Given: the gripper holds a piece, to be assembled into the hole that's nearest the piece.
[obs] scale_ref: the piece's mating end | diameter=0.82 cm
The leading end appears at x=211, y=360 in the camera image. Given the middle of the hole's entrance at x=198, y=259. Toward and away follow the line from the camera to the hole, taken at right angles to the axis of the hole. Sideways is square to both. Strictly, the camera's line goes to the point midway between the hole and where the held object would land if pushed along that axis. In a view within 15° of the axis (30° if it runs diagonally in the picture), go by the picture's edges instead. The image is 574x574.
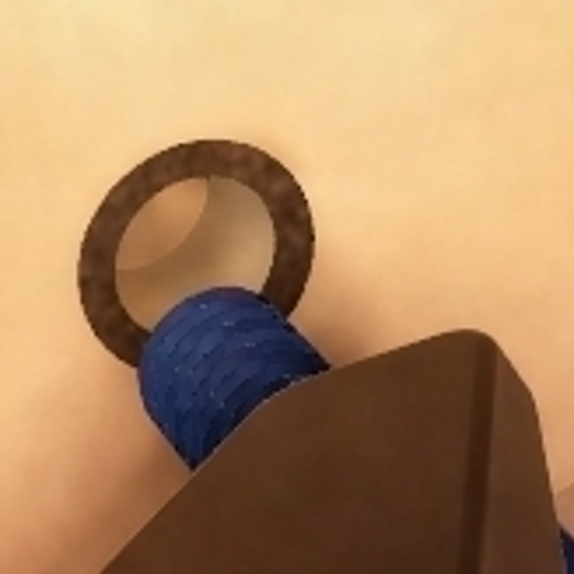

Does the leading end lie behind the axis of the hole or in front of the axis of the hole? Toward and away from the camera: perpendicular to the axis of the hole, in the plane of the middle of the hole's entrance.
behind
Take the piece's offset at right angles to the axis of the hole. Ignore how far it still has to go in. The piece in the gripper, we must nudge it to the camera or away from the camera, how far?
To the camera, 3.3 mm.
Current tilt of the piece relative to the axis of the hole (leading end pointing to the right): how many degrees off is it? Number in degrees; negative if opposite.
1
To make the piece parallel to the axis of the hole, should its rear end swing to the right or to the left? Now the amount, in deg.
right, 1 degree
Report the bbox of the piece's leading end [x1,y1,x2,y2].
[133, 283, 287, 435]
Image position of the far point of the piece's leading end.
x=259, y=410
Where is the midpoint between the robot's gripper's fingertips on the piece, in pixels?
x=451, y=487
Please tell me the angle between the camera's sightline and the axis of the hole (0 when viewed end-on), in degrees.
31 degrees
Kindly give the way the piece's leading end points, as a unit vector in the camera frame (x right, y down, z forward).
[-0.35, -0.29, 0.89]
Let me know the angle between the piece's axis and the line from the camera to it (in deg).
33 degrees
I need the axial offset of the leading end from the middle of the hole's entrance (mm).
2.3 mm
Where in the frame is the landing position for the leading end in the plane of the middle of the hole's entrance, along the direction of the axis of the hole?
x=194, y=341
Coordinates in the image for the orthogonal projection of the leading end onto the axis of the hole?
x=215, y=276
